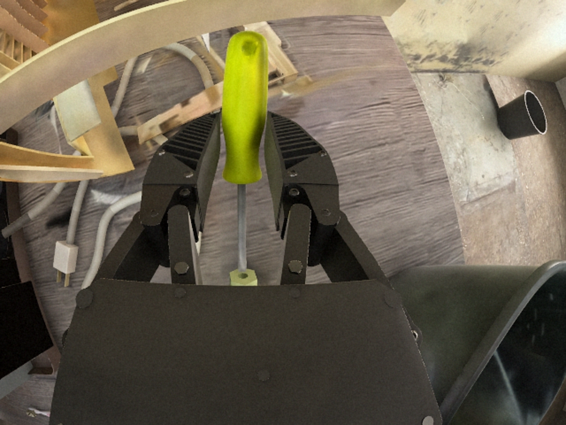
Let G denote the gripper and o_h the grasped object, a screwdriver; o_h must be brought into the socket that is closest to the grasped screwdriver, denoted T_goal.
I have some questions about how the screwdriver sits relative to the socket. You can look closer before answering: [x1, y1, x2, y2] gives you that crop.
[210, 220, 310, 320]
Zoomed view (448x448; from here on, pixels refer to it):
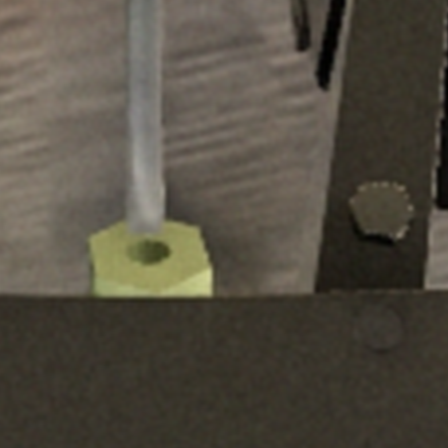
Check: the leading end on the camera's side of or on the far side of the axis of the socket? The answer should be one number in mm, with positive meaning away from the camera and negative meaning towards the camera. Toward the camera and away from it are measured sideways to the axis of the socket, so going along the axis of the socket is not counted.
3.1
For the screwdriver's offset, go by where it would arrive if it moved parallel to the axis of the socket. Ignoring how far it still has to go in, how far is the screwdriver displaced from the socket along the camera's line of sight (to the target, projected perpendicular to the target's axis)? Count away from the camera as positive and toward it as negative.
+3.1 mm
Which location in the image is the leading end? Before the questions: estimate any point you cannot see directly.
(145, 233)
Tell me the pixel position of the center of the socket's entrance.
(148, 252)
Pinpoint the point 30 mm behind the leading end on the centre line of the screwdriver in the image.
(143, 76)
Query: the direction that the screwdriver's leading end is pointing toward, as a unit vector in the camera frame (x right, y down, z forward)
[-0.07, 0.91, 0.41]
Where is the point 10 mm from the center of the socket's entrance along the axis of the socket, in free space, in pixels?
(148, 202)
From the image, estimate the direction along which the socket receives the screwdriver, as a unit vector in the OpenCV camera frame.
[-0.08, 0.91, 0.40]
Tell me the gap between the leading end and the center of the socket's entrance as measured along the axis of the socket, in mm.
1.5 mm
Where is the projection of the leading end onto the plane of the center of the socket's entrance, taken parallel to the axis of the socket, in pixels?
(145, 240)
